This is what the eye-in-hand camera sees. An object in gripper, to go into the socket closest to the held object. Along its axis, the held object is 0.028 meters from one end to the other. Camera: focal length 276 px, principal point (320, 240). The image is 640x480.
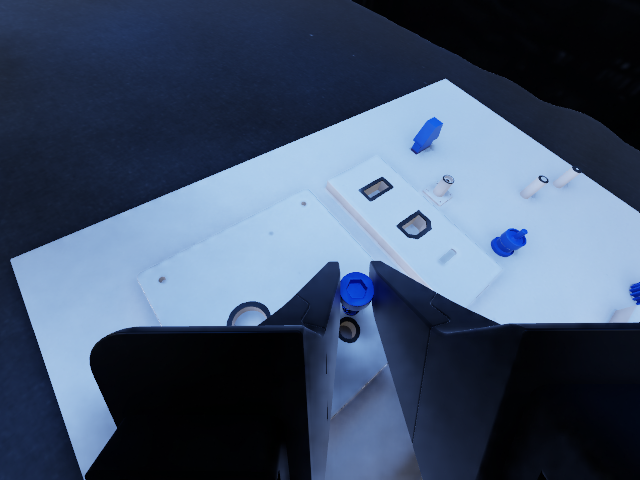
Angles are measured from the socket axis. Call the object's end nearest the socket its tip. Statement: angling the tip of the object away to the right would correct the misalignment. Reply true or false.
false
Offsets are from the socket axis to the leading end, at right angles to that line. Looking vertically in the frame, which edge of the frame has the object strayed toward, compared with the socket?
The top edge
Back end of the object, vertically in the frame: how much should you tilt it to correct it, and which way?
4°, up
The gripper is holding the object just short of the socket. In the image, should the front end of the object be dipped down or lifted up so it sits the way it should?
down
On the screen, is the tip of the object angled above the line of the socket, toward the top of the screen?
Yes
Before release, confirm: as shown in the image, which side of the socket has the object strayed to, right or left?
Left
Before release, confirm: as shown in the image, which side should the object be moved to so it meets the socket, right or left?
Right
